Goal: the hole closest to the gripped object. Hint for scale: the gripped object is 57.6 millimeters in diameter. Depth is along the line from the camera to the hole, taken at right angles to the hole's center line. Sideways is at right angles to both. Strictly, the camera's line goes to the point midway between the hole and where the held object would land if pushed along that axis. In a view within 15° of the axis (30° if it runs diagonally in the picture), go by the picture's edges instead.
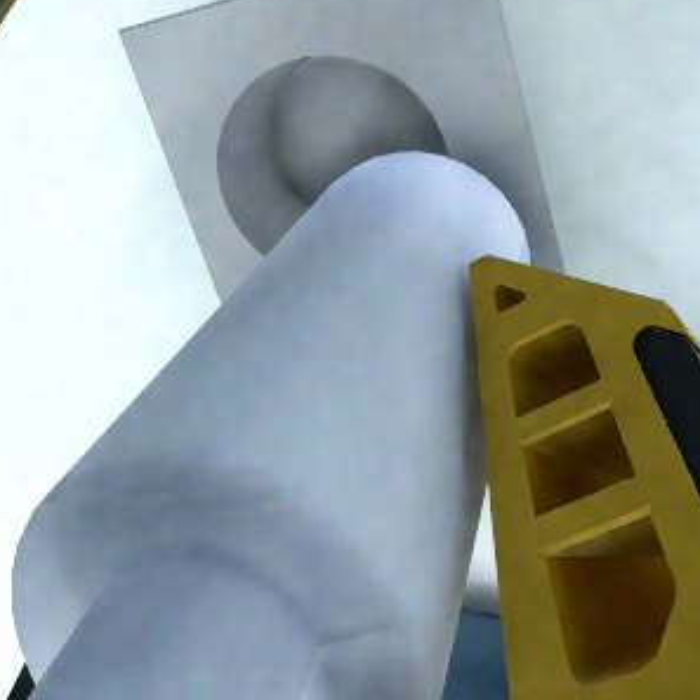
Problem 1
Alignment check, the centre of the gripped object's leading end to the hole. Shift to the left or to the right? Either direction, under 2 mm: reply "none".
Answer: Left
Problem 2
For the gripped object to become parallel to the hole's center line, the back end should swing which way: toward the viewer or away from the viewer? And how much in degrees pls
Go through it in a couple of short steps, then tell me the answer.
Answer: If it were straight, the gripped object would be seen about 27° from end-on
It's seen about 25° from end-on
Its back end leans 27 - 25 = 2° toward the viewer, so its leading end points away from the viewer
Final answer: 2 degrees away
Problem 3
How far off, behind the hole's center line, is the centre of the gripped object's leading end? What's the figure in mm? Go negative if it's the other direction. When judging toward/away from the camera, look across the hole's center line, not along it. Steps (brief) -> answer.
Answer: Leading end at [415, 262], hole at [331, 174]
Gap along the axis ≈ 5.7 mm
Pushed straight in, it lands at [418, 253]
Its miss has a component of 29.3 px away from the viewer
Scale that way ≈ 3.55 px/mm
Offset = 29.3 / 3.55 = 8.3 mm
Final answer: 8.3
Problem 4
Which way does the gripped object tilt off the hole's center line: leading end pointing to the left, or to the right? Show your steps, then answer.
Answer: Leading end at [415, 262]
50 mm back along its center line: [356, 376]
If it were straight, that would be at [378, 393]
The difference has a component of 27.5 px to the left
At about 5.84 px/mm, that's 27.5 / 5.84 = 4.7 mm
Its back end leans asin(4.7 / 50) = 5° that way, so its leading end points to the right
Final answer: Right
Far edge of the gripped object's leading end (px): [366, 350]
